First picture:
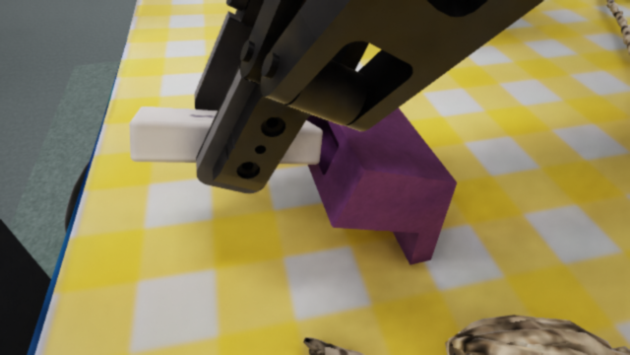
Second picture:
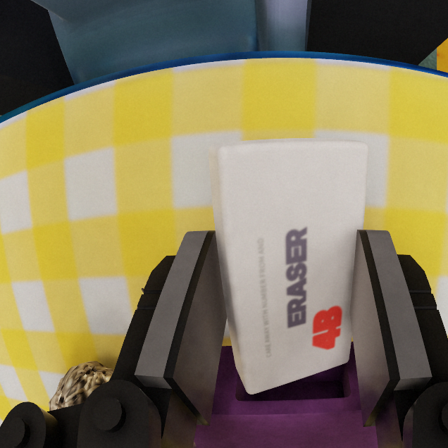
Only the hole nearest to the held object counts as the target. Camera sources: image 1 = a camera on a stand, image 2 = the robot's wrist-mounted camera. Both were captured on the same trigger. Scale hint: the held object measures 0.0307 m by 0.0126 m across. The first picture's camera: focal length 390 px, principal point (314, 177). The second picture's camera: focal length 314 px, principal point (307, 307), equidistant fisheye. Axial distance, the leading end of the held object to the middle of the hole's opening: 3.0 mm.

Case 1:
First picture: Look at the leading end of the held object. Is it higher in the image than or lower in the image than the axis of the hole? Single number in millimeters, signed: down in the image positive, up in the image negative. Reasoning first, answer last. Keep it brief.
Leading end at (309, 137), hole at (318, 134)
Gap along the axis ≈ 3.0 mm
Pushed straight in, it lands at (316, 139)
Its miss has a component of 5.0 px down in the image
Scale that way ≈ 2.69 px/mm
Offset = 5.0 / 2.69 = 1.9 mm
Final answer: 1.9
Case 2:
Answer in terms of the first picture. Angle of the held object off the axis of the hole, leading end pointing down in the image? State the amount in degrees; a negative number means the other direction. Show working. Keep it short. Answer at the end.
Leading end at (309, 137)
50 mm back along its center line: (165, 132)
If it were straight, that would be at (167, 113)
The difference has a component of 19.2 px down in the image
At about 3.09 px/mm, that's 19.2 / 3.09 = 6.2 mm
Its rear end leans asin(6.2 / 50) = 7° that way, so its leading end points up in the image
Final answer: -7
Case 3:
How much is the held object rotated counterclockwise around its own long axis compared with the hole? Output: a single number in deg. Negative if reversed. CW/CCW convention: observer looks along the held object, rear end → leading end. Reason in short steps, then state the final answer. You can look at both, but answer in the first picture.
Across its leading end, its midline runs from (307, 154) to (310, 121)
Matched to the hole, that would run from (305, 151) to (312, 123)
So it's rolled about 23° counterclockwise
Final answer: 23
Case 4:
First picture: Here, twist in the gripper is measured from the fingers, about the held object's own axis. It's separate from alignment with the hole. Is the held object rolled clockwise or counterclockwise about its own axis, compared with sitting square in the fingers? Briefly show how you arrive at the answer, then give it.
Across its leading end, its midline runs from (307, 154) to (310, 121)
Square in the fingers, that would run from (305, 151) to (312, 124)
So it's rolled about 25° counterclockwise
Final answer: Counterclockwise
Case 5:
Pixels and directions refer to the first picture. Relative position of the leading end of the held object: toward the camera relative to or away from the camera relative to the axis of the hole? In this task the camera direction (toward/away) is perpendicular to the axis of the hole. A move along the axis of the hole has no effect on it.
Away
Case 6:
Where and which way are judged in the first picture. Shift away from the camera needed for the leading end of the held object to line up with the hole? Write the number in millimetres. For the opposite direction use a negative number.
-1.5
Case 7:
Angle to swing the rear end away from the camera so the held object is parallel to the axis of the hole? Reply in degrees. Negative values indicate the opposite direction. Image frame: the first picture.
-6
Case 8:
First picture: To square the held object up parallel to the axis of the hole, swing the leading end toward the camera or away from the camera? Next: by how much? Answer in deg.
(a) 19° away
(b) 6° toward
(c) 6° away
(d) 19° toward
c
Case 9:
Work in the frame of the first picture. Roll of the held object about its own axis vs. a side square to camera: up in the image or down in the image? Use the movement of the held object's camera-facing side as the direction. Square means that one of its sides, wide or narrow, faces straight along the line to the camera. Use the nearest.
Down
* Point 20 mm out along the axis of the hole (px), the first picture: (268, 125)
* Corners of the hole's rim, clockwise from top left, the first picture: (314, 96), (339, 145), (323, 177), (302, 125)
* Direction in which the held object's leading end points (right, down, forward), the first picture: [0.95, 0.00, 0.32]
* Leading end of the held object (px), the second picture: (292, 366)
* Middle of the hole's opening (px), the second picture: (292, 379)
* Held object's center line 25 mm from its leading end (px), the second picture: (291, 289)
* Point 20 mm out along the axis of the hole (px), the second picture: (289, 331)
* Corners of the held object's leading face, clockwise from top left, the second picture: (235, 367), (329, 339), (350, 363), (248, 398)
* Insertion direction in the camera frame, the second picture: [0.00, 0.74, 0.68]
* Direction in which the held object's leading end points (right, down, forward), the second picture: [-0.01, 0.83, 0.55]
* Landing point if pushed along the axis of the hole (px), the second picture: (293, 372)
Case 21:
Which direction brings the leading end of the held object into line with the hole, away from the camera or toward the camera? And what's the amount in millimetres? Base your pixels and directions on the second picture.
2.3 mm toward
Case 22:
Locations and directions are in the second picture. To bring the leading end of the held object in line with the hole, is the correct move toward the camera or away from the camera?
Toward
